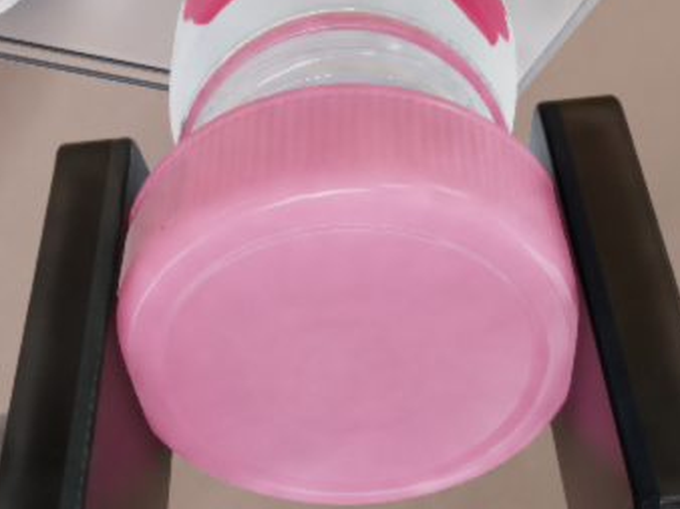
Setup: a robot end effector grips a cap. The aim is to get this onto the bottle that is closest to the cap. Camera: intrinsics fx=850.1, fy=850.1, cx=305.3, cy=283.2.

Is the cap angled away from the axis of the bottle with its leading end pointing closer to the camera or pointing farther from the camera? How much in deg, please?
15 deg closer
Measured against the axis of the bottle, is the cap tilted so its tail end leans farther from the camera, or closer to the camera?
farther
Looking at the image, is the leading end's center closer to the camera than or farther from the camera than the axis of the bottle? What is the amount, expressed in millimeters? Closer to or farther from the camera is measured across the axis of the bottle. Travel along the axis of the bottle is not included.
0.4 mm closer
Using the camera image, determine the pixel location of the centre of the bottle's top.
(344, 231)
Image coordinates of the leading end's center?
(344, 281)
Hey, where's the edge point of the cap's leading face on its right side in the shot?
(568, 273)
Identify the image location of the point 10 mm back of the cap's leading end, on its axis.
(347, 359)
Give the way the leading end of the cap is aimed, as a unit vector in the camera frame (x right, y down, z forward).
[0.01, -0.67, 0.75]
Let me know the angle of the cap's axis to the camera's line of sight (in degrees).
42
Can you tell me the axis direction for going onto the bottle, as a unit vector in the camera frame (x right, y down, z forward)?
[0.03, -0.45, 0.89]
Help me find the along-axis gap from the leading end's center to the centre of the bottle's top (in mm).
12.6
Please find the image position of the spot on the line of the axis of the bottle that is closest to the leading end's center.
(346, 284)
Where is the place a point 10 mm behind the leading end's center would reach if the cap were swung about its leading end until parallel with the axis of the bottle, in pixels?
(346, 335)
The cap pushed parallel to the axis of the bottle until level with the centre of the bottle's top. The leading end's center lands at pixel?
(343, 228)
